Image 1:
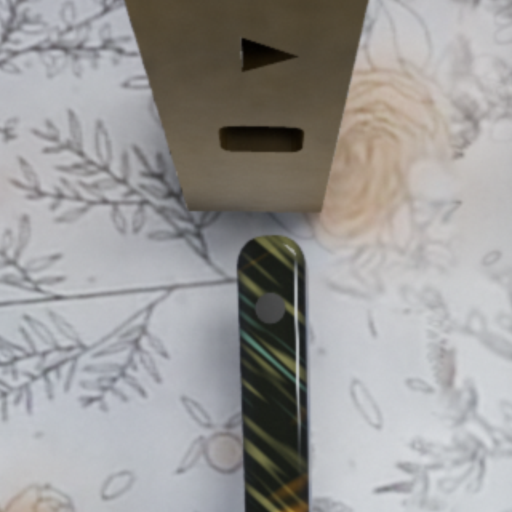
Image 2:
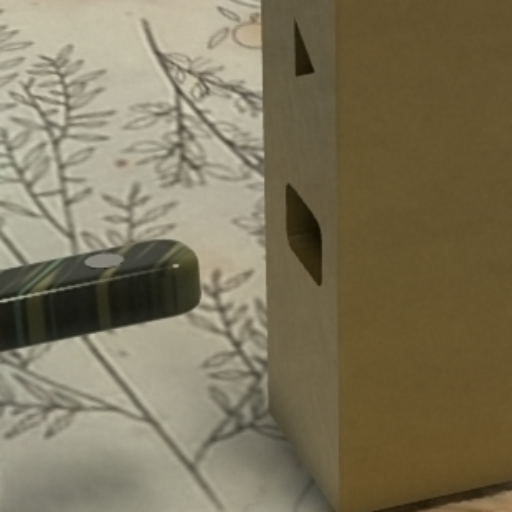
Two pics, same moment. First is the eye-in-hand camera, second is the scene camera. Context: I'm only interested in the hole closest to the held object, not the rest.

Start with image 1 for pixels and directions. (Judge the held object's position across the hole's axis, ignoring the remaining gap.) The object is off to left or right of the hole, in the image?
Right
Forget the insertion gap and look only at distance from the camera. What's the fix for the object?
Move it toward the camera.
